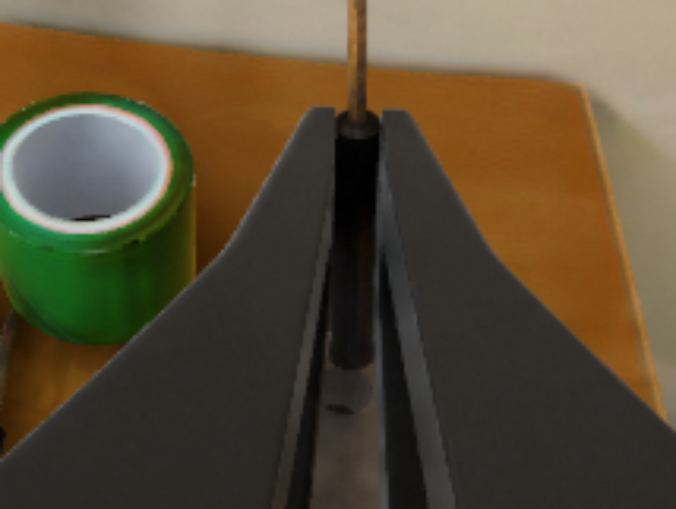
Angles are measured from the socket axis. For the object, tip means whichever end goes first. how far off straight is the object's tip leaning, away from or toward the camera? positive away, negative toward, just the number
-4°

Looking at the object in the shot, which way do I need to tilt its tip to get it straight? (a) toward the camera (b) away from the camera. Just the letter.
b

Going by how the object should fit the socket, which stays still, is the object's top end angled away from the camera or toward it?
The top end is angled 4 degrees away from the camera.

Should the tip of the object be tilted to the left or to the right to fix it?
The tip should be tilted to the left.

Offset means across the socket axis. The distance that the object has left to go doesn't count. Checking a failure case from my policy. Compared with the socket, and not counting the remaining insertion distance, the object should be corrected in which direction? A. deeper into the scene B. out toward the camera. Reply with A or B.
B
